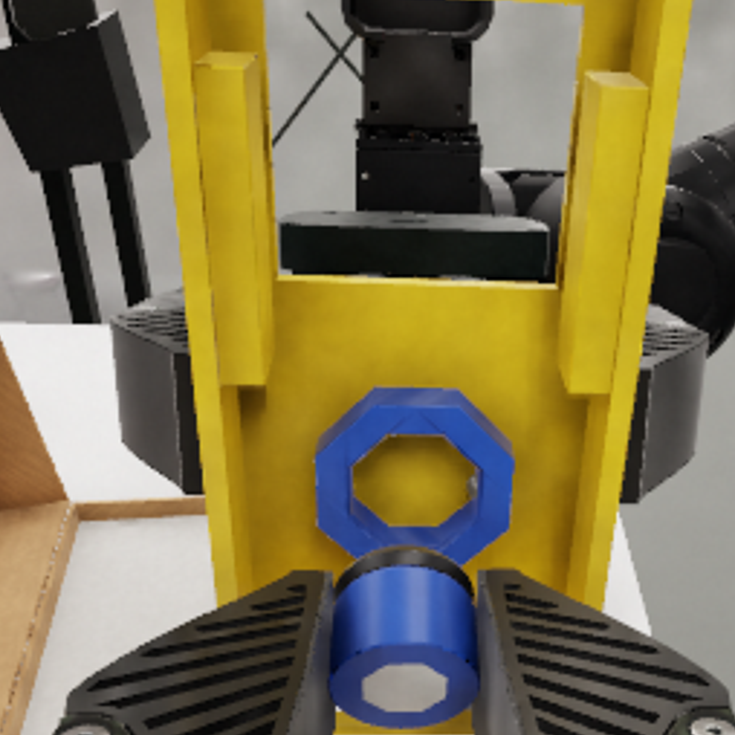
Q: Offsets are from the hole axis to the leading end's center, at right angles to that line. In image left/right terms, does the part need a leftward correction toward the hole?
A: No
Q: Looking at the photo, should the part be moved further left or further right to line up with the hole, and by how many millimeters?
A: Further right, 2.0 mm
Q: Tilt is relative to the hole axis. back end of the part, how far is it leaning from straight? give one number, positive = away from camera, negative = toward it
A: +15°
